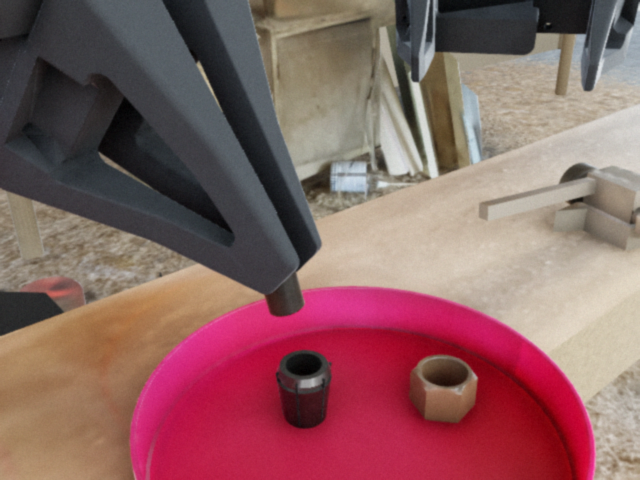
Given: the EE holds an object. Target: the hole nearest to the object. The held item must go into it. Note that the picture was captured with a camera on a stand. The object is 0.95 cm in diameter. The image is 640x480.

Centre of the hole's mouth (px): (303, 364)
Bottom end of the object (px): (287, 308)
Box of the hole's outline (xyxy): [285, 353, 321, 375]
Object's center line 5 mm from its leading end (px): (282, 291)
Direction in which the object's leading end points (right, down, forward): [0.24, 0.92, 0.32]
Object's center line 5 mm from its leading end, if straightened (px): (286, 292)
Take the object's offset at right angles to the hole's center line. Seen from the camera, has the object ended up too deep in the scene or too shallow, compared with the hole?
Too shallow
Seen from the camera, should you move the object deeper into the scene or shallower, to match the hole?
Deeper
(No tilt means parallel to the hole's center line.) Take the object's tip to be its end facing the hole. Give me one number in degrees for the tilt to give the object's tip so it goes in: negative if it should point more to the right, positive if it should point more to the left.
+13°
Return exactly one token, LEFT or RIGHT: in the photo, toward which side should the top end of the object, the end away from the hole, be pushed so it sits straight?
RIGHT
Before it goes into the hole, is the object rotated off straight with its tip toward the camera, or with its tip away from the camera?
It's rotated with its tip toward the camera.
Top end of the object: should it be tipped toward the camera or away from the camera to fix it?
toward
